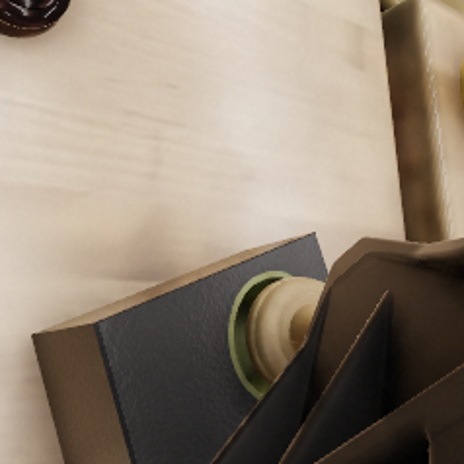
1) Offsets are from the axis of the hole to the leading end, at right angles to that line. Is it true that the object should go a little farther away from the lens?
No
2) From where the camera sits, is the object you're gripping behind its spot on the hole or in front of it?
Behind
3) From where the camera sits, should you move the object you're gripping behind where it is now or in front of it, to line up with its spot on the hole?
In front
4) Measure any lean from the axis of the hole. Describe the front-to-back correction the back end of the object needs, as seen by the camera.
Leaning away from the camera
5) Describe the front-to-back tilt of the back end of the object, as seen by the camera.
Leaning toward the camera
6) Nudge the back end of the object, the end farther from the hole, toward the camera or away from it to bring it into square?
Away from it
